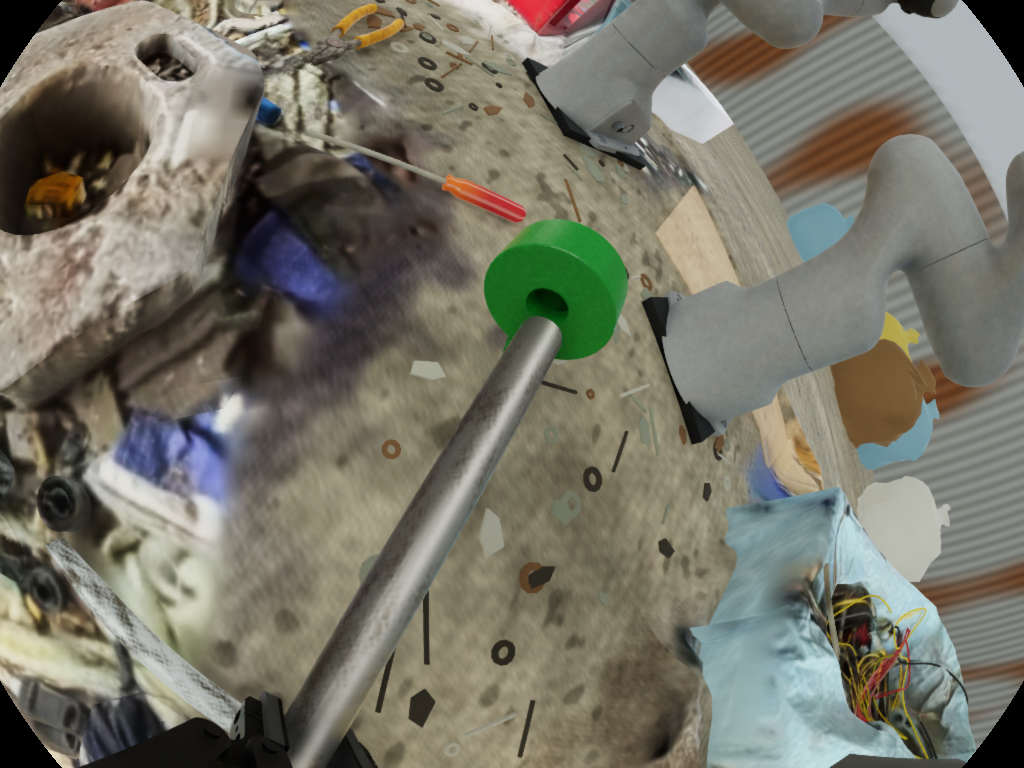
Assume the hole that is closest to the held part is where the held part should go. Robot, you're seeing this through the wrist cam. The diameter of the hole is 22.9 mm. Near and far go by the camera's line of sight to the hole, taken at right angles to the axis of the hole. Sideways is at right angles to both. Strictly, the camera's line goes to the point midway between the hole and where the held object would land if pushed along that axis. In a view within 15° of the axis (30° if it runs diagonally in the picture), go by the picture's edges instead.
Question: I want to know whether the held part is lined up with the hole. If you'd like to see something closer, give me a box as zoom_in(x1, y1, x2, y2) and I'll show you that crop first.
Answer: zoom_in(420, 240, 670, 490)
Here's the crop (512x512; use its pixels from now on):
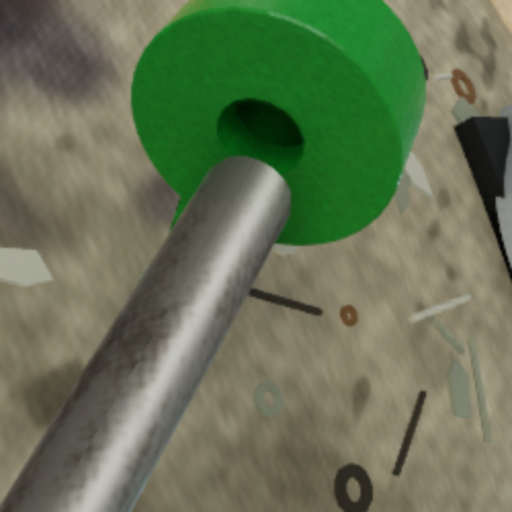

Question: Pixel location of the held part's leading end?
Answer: [252, 187]

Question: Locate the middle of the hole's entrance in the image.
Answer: [259, 137]

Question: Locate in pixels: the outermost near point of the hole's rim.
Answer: [278, 106]

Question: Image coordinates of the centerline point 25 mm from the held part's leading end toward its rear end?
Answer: [208, 263]

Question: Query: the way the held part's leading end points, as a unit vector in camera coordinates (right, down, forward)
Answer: [0.43, -0.74, 0.51]

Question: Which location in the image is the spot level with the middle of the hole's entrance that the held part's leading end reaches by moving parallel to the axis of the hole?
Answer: [271, 154]

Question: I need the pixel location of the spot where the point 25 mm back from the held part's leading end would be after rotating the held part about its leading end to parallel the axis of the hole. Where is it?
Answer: [212, 256]

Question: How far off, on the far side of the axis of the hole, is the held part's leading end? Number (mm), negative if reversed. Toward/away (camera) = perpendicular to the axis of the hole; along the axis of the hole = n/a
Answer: 2.8

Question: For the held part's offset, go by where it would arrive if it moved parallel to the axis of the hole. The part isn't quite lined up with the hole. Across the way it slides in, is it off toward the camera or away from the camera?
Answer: away

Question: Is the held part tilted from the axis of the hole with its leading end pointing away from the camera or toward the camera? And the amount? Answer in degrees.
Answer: 6 degrees toward

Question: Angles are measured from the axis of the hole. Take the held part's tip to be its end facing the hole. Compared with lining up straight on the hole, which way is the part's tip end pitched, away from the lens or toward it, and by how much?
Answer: Toward the lens, 6°
